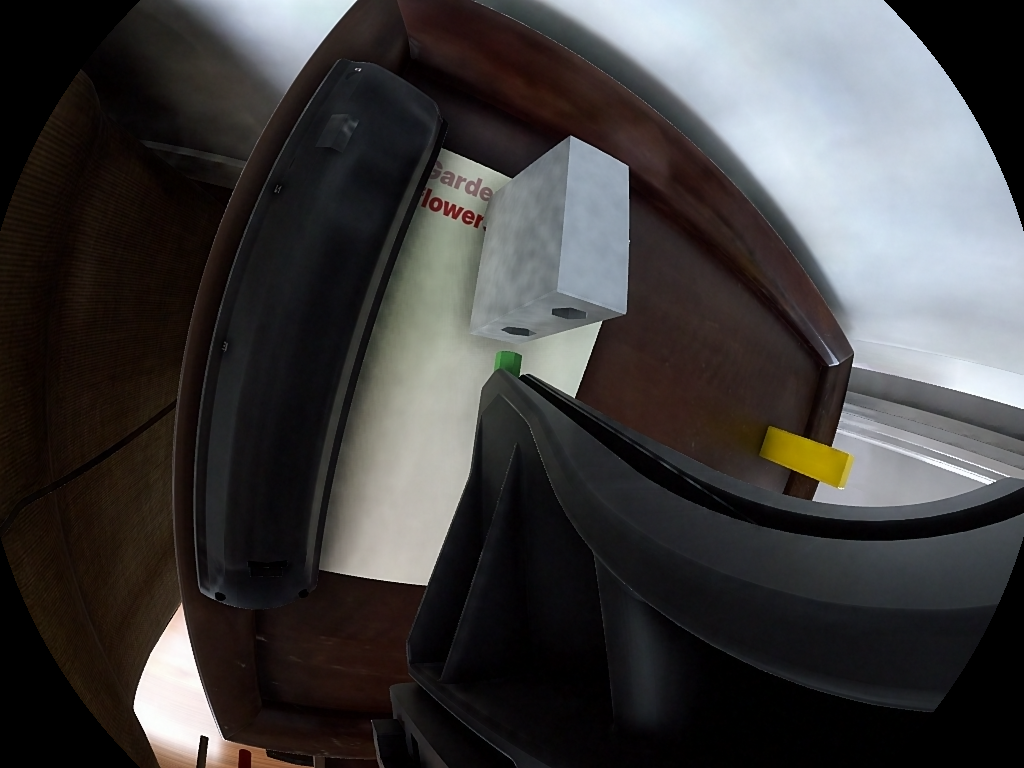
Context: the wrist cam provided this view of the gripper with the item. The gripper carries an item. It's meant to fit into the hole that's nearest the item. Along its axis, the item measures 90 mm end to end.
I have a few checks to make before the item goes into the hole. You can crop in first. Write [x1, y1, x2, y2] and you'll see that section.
[470, 290, 570, 390]
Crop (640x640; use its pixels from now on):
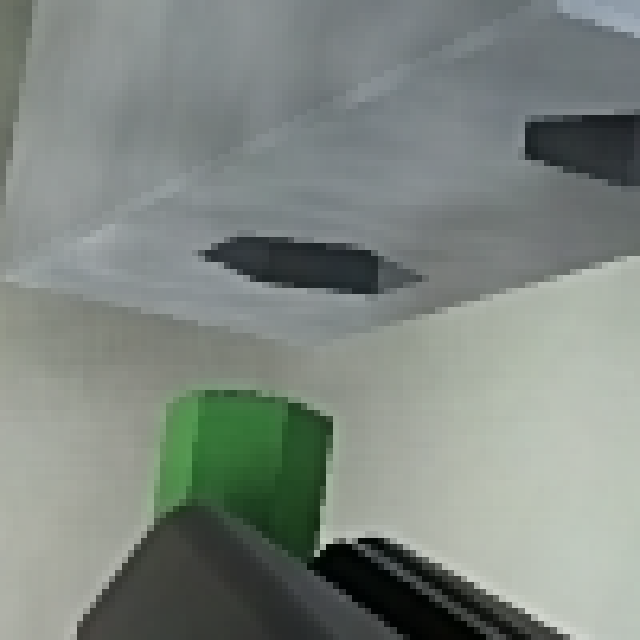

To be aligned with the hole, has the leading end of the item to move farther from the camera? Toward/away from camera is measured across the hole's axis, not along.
Yes

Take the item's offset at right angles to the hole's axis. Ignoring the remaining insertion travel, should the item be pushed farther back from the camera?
Yes.

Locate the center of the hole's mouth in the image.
(311, 266)

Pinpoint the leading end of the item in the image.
(251, 405)

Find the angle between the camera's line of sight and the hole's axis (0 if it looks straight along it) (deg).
76 deg

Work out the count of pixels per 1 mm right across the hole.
20.5

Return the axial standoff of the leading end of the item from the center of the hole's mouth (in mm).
8 mm

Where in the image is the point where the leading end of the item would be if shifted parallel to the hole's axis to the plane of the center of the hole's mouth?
(272, 243)

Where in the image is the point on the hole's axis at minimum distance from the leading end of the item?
(291, 423)
